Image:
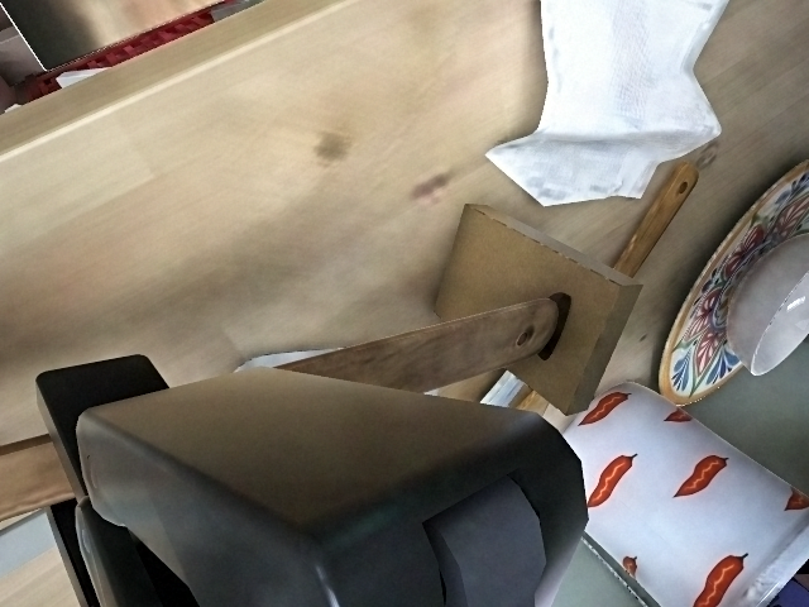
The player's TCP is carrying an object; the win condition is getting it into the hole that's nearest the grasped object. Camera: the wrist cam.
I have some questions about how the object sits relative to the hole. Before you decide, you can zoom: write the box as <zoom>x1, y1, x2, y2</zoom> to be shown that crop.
<zoom>330, 150, 670, 490</zoom>
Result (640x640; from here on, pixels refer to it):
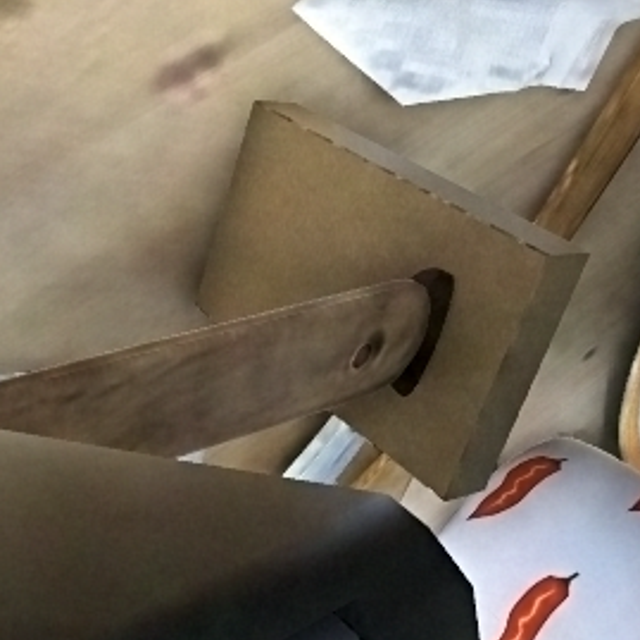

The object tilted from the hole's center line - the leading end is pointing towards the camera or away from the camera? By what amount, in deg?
Away, 5°
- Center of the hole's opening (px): [413, 328]
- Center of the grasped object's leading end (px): [406, 327]
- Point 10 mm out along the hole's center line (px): [384, 332]
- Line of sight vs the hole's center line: 38°
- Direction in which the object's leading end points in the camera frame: [0.72, -0.13, 0.68]
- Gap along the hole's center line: 3 mm
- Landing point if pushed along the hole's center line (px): [414, 325]
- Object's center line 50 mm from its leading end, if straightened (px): [244, 348]
